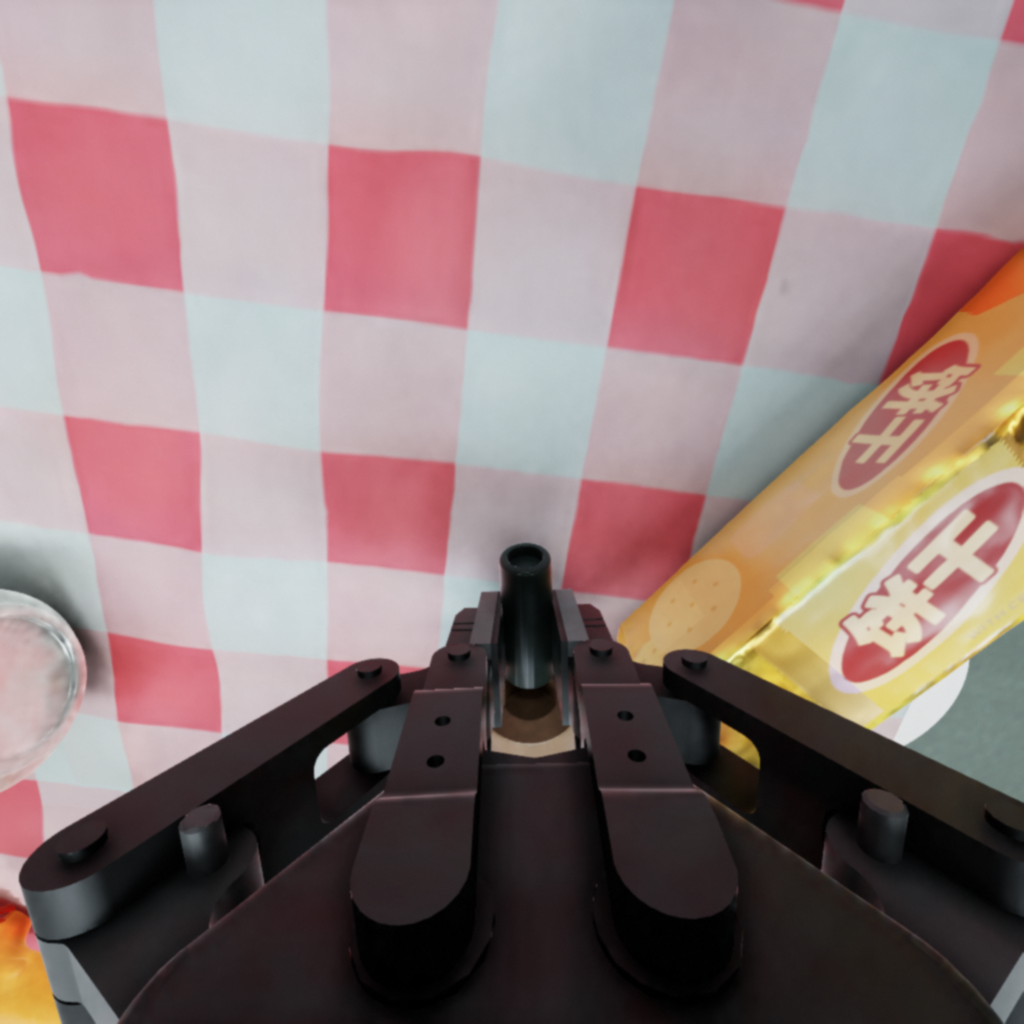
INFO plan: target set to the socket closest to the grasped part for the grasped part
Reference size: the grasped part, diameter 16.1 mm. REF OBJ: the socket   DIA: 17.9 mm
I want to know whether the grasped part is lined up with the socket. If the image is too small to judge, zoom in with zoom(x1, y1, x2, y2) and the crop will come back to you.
zoom(430, 520, 660, 750)
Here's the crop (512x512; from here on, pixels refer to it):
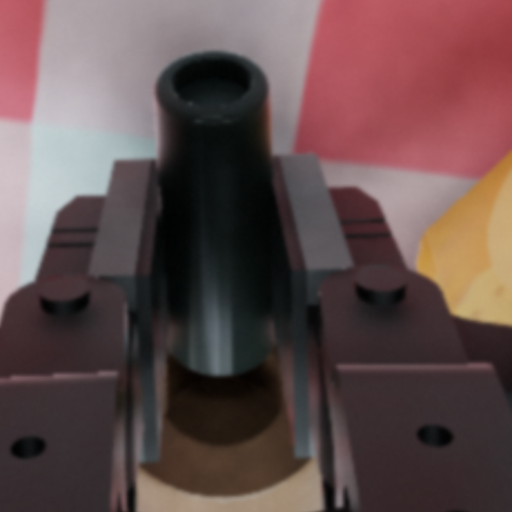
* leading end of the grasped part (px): (220, 330)
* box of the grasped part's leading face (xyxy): [163, 286, 278, 377]
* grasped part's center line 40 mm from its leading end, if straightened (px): (211, 122)
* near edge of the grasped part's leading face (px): (223, 377)
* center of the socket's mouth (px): (221, 386)
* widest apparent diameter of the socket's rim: 127 px
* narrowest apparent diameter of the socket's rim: 113 px
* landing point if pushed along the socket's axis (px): (222, 357)
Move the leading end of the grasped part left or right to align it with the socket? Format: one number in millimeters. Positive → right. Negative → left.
-0.3
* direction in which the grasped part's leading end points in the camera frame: [0.04, 0.85, 0.52]
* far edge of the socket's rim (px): (218, 332)
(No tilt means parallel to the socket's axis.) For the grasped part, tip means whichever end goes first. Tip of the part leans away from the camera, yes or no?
No
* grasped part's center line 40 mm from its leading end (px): (212, 105)
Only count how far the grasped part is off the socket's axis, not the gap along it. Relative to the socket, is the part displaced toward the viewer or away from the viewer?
Away from the viewer
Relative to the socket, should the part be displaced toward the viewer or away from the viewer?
Toward the viewer
